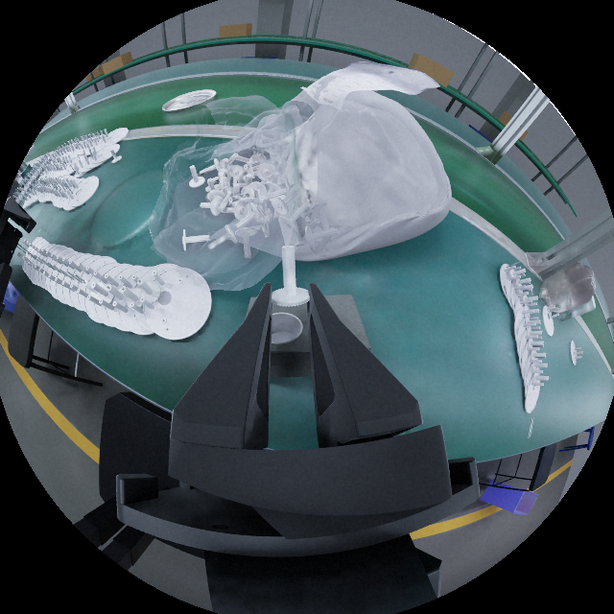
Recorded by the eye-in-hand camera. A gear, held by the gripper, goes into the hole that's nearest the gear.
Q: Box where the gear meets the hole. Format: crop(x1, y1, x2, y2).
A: crop(200, 230, 380, 410)
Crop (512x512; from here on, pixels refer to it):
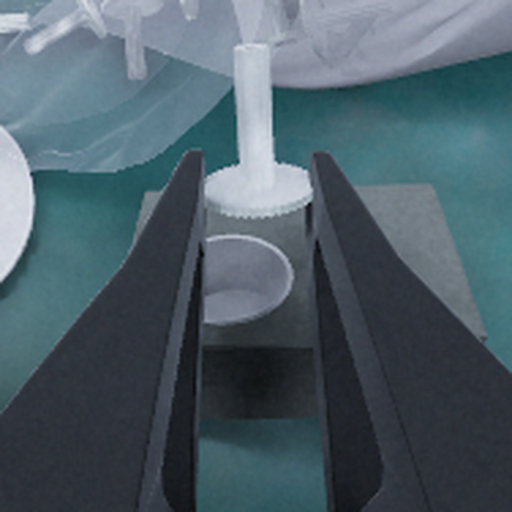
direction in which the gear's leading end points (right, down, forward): [0.02, 0.89, 0.45]
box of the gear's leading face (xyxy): [200, 176, 316, 225]

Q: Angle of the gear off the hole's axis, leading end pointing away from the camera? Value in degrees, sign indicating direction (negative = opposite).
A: -11.3

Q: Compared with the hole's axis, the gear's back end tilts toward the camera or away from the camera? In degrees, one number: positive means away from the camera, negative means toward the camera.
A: 11.3
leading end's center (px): [258, 198]
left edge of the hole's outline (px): [168, 280]
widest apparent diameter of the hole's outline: 119 px
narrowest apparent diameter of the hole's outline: 81 px
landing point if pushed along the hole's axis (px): [262, 293]
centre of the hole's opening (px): [227, 276]
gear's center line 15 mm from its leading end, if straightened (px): [255, 125]
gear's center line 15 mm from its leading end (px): [254, 118]

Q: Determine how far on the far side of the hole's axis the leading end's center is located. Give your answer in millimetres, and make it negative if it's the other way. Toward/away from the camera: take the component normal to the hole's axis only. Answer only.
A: -6

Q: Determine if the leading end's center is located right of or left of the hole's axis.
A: right
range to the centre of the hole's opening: 13.2 cm
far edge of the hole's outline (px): [226, 238]
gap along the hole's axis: 24 mm
